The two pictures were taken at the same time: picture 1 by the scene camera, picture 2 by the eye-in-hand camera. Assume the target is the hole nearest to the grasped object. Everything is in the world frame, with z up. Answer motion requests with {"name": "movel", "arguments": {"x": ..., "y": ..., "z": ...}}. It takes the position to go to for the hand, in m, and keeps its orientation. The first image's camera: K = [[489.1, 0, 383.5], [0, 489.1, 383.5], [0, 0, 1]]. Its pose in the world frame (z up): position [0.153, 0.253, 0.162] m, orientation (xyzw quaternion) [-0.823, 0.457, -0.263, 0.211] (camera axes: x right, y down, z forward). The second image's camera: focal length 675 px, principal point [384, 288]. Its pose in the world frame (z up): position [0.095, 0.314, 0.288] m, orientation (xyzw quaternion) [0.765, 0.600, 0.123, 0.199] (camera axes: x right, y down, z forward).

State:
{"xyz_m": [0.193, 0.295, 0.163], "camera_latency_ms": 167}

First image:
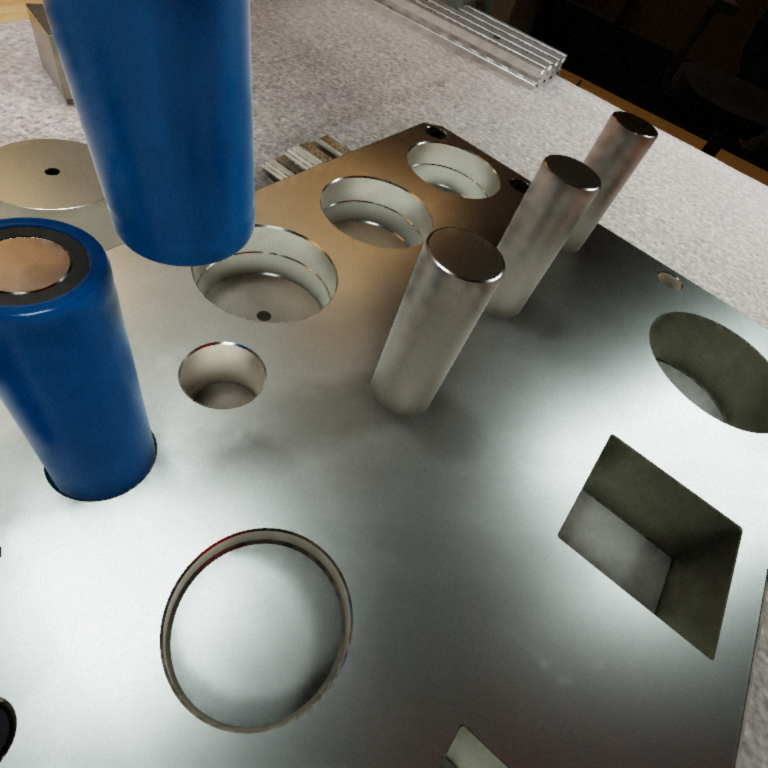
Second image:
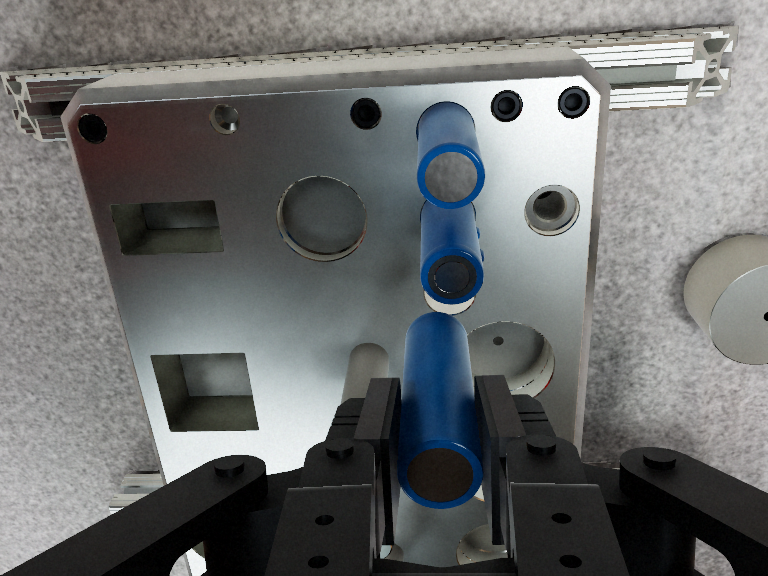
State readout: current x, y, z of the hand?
[0.193, 0.295, 0.163]

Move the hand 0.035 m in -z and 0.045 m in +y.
{"name": "movel", "arguments": {"x": 0.193, "y": 0.340, "z": 0.128}}

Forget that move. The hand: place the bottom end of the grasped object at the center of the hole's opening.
{"name": "movel", "arguments": {"x": 0.204, "y": 0.299, "z": 0.114}}

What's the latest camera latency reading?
167 ms
